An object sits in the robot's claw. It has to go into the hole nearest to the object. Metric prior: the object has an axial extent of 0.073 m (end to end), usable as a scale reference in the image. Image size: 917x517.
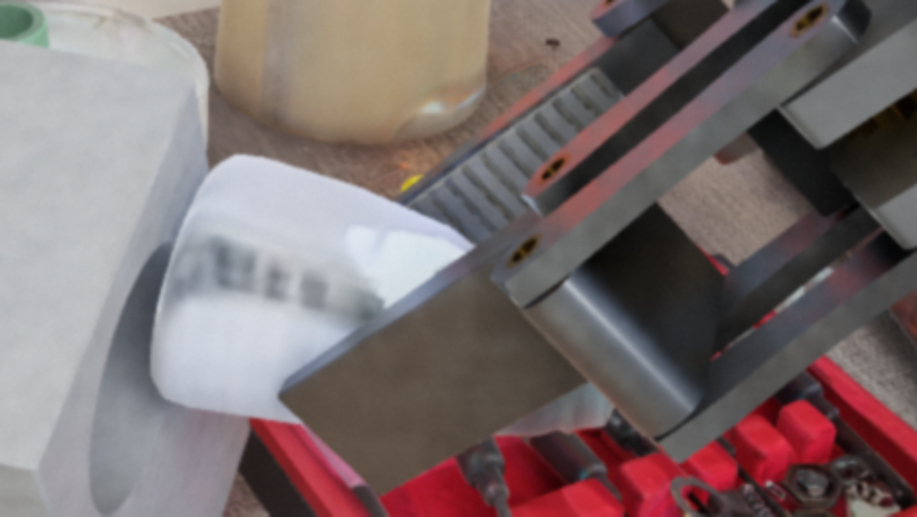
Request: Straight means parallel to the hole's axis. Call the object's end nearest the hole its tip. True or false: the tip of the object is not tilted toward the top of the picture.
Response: False
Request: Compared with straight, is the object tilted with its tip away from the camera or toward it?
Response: It's tilted with its tip toward the camera.
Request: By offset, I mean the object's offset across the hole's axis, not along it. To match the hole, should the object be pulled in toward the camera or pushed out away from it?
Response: Pulled in
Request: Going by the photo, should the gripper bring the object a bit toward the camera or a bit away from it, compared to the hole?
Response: A bit toward the camera, 12 mm.
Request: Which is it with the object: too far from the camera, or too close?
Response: Too far from the camera, 12 mm.
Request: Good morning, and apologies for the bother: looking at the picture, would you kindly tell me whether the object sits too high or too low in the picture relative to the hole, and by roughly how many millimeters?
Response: Too high, by 18 mm
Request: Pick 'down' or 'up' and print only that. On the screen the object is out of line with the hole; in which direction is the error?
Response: up
